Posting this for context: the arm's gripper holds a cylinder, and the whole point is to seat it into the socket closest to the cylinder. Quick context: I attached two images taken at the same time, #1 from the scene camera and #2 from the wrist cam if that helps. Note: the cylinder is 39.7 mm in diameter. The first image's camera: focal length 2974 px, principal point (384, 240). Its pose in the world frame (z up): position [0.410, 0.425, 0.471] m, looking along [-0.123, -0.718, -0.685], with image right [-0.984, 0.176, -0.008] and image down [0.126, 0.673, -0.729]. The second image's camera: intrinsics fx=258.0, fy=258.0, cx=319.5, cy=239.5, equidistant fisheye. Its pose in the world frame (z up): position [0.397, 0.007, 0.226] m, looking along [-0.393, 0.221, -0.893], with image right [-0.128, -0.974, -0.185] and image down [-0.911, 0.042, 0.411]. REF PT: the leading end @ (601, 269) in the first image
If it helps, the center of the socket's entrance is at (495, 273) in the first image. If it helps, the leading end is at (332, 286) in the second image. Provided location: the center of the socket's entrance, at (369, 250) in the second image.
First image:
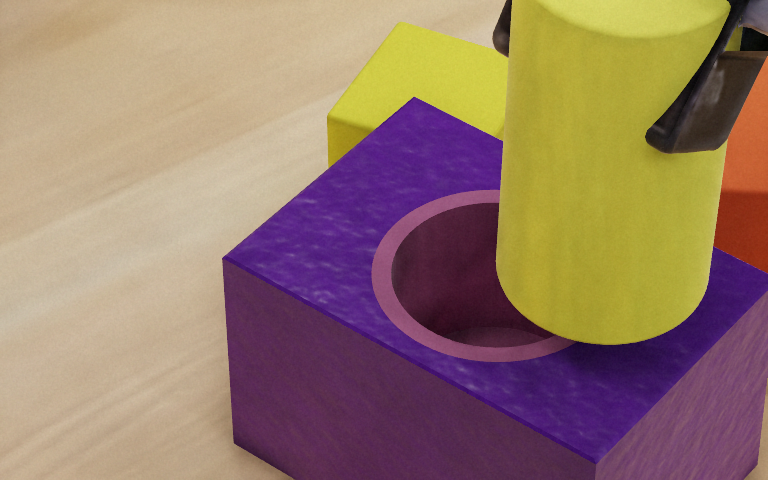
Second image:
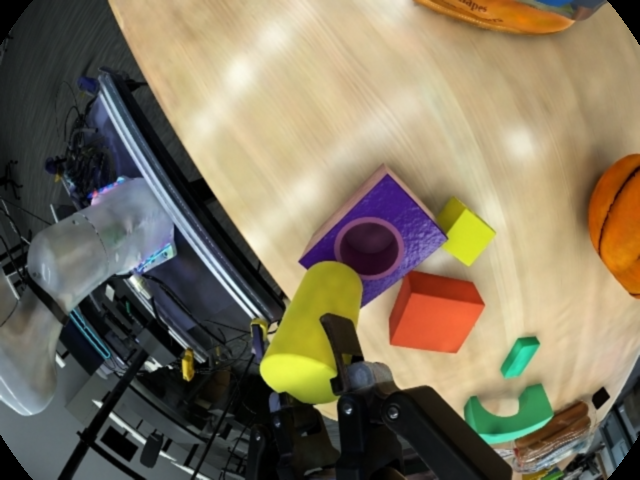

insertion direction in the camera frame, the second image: [0.18, -0.41, 0.89]
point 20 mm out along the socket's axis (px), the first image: (497, 198)
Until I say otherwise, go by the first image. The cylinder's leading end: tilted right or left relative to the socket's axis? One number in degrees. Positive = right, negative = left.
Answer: -1
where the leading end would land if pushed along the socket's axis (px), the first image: (597, 349)
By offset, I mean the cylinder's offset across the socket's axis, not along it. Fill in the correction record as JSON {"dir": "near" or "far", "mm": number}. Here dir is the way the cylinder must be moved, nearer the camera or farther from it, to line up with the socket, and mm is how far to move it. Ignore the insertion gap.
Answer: {"dir": "far", "mm": 19.7}
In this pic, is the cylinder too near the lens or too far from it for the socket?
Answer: Too near
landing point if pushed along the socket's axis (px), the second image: (336, 269)
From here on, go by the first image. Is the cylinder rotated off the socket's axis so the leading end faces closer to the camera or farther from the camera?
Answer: farther
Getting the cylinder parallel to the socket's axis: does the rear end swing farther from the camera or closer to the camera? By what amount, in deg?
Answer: farther, 2°
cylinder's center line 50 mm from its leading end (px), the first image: (621, 69)
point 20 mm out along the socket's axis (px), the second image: (368, 264)
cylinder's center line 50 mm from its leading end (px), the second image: (314, 342)
